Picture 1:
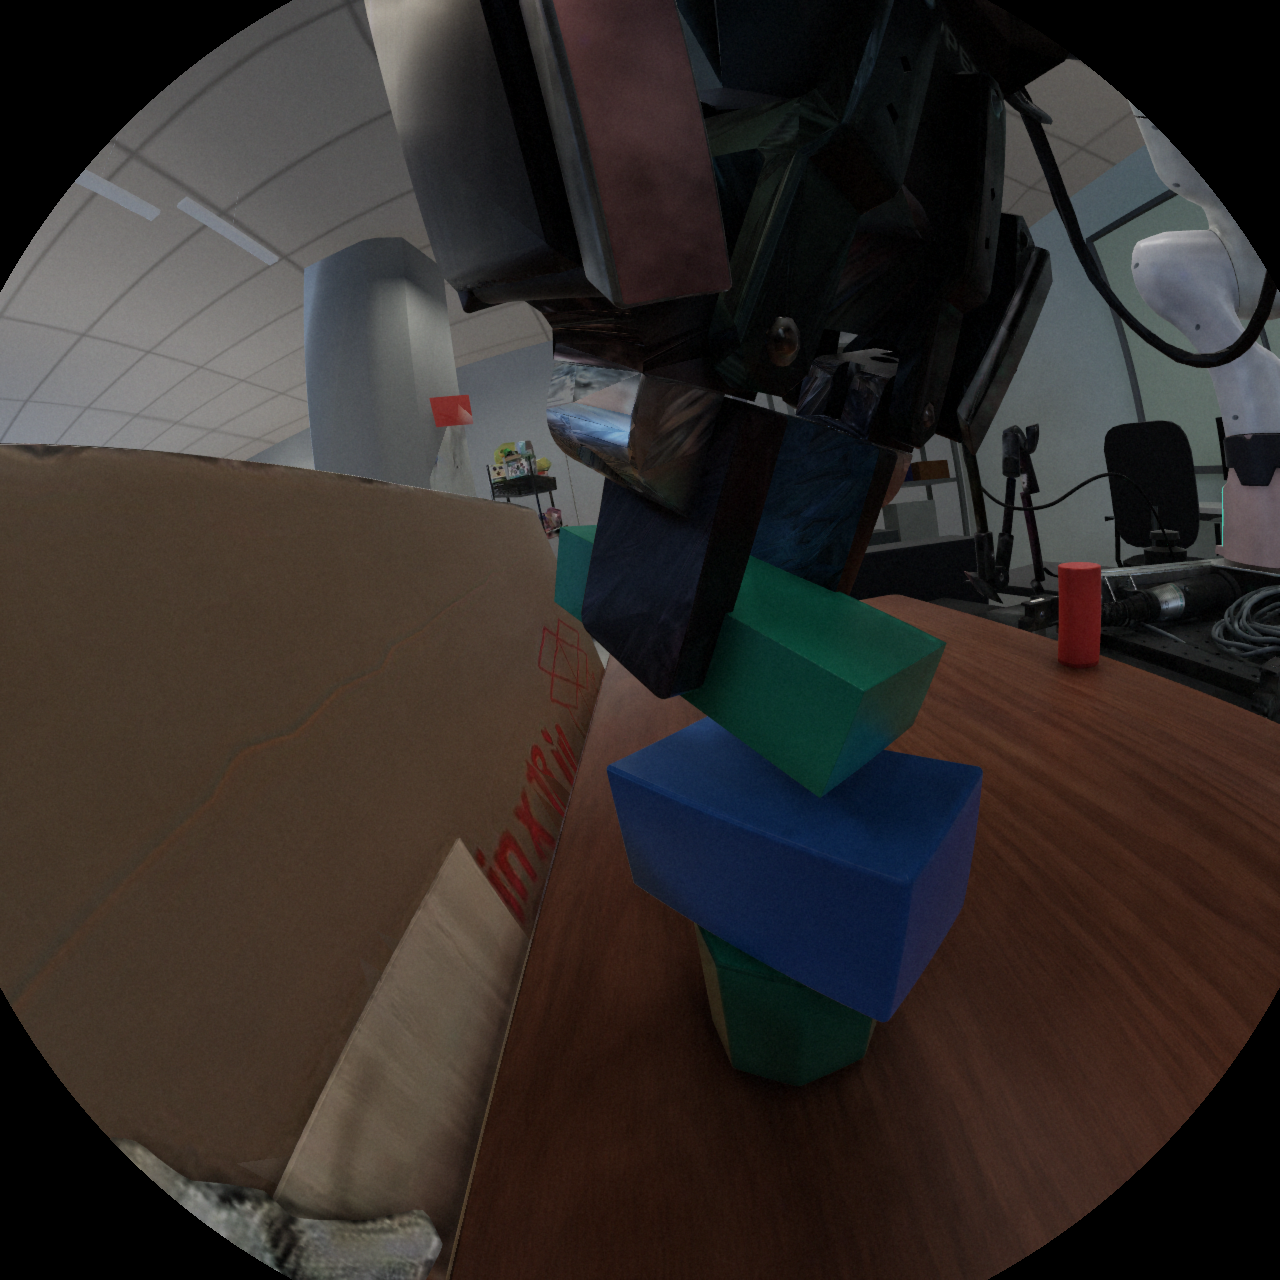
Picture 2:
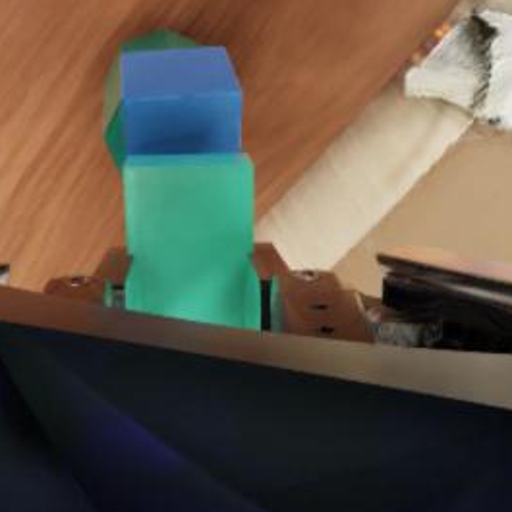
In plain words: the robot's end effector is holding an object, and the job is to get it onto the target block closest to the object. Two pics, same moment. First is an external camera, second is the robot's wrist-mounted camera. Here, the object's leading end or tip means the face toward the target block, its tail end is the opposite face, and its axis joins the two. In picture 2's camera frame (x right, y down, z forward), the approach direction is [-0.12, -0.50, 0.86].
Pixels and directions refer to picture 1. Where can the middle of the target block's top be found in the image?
(779, 771)

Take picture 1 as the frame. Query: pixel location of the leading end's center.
(719, 658)

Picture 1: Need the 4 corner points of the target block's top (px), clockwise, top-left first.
(601, 764), (711, 710), (987, 764), (910, 885)

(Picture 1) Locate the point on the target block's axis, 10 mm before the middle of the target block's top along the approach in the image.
(774, 714)

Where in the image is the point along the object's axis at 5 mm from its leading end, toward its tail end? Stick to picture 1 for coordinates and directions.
(726, 631)

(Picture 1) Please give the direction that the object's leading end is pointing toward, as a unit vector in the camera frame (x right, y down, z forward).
[-0.14, 0.89, 0.43]

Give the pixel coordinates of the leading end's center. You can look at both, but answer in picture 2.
(190, 274)

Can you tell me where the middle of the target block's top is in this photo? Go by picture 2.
(184, 198)

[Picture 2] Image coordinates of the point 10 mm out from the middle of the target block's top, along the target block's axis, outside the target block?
(188, 221)

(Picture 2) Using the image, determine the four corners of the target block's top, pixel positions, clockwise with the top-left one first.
(120, 98), (244, 90), (236, 277), (135, 286)

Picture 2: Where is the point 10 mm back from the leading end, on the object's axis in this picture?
(191, 289)

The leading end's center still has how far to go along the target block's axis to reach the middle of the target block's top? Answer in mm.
17.9 mm

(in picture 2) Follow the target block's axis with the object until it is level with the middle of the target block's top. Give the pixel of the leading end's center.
(183, 230)

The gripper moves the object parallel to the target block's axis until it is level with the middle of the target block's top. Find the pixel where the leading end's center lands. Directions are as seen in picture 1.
(733, 756)

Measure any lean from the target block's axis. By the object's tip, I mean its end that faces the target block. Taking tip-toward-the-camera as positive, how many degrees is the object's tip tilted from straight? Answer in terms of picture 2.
-23 degrees

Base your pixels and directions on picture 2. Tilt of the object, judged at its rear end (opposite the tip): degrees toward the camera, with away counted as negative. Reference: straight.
23°

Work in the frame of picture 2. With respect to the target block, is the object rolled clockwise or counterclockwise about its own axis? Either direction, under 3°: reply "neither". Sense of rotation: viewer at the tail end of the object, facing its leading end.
neither

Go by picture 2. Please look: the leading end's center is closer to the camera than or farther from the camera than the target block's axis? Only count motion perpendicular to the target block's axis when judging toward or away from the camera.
farther

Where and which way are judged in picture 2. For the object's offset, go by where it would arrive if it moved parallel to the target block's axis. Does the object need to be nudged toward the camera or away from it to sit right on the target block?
Toward it

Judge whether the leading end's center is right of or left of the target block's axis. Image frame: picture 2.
left

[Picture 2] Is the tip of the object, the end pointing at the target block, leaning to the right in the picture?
Yes

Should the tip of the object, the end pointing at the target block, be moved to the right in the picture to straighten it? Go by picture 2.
No
